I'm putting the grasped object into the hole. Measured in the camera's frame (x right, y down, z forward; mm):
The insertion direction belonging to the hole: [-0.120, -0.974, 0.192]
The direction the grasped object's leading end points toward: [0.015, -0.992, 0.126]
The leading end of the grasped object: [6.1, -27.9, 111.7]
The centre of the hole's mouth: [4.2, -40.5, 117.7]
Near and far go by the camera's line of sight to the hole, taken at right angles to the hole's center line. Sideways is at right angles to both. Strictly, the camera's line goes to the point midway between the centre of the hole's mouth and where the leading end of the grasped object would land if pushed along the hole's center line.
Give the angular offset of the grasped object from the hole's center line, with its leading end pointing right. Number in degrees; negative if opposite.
8
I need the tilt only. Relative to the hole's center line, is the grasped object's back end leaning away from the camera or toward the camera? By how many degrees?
Away, 3 deg
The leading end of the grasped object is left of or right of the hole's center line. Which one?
Right
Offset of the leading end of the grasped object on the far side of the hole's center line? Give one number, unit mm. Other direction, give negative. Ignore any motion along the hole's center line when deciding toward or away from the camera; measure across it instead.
-3.4
